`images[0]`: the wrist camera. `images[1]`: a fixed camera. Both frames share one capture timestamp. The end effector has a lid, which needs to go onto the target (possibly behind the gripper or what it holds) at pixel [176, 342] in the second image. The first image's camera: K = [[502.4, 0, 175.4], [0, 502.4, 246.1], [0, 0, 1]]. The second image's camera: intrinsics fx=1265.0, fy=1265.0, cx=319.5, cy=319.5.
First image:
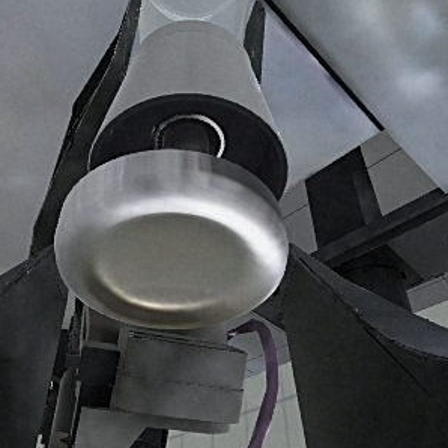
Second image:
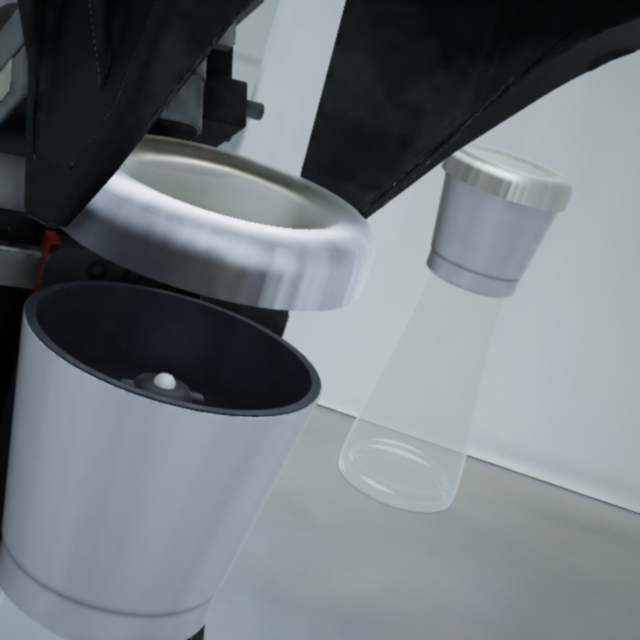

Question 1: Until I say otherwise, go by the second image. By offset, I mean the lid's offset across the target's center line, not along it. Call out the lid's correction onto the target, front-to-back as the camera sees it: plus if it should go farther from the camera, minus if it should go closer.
-6.2 mm
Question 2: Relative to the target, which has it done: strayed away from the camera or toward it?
away
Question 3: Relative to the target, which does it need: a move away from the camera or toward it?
toward
